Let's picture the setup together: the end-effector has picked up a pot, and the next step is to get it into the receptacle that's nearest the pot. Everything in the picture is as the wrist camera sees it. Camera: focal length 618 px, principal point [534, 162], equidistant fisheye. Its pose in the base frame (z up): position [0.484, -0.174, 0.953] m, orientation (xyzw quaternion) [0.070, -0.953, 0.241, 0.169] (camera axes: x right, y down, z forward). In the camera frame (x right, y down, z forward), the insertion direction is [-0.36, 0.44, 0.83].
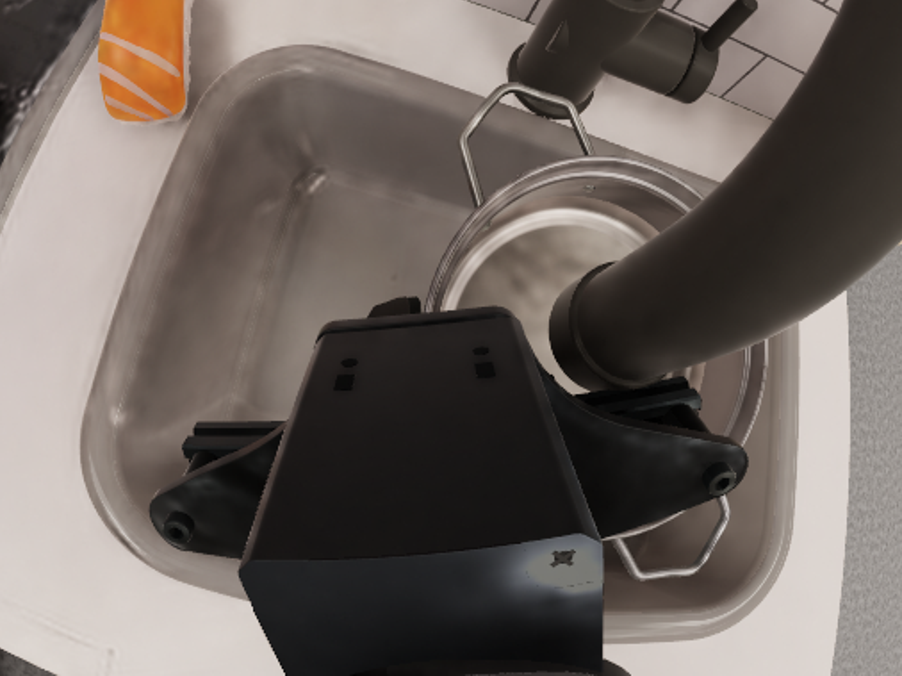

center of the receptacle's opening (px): [513, 354]
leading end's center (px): [570, 346]
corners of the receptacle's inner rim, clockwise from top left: [255, 43], [782, 216], [770, 608], [89, 515]
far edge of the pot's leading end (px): [679, 294]
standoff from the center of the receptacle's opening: 19 mm
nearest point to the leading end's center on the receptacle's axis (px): [534, 344]
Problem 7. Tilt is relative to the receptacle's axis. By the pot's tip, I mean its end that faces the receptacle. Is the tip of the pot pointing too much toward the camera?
No
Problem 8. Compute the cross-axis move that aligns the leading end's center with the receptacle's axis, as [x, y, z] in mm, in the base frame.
[11.3, 0.6, 0.0]
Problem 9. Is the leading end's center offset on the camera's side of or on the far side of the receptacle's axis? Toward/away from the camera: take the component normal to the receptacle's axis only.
far side
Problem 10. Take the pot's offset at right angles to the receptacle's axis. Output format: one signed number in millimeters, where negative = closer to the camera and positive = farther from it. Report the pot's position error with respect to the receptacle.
10
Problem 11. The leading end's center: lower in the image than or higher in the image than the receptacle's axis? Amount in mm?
5 mm lower
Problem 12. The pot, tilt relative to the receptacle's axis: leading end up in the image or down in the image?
up
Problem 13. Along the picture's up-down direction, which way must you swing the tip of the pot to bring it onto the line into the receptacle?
Downward
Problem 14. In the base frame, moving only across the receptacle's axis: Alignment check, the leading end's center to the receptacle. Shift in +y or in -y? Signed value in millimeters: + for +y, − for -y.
+1
